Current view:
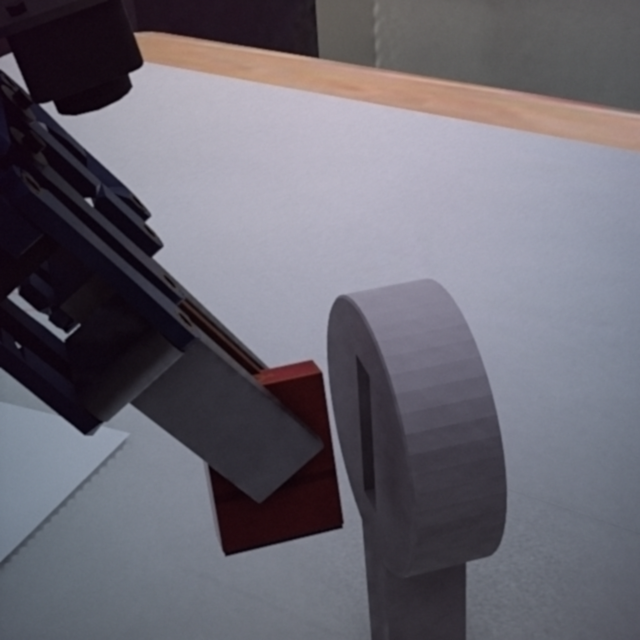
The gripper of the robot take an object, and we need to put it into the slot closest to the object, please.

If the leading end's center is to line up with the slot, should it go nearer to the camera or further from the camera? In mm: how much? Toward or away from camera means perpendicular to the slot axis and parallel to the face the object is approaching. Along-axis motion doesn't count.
11 mm further

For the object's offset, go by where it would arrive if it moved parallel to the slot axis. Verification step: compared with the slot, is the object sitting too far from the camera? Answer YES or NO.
NO

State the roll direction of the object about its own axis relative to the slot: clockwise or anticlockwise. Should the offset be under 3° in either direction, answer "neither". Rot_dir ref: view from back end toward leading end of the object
anticlockwise

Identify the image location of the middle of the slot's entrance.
(366, 435)

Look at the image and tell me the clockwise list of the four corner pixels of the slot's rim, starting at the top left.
(355, 353), (369, 376), (376, 515), (363, 490)

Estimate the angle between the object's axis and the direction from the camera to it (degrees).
79

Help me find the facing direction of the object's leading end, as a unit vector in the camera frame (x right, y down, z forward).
[0.96, -0.20, 0.20]

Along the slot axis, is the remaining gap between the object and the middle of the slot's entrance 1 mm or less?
no

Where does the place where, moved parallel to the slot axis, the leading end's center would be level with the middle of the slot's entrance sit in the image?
(376, 434)

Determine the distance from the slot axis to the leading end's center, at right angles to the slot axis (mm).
11
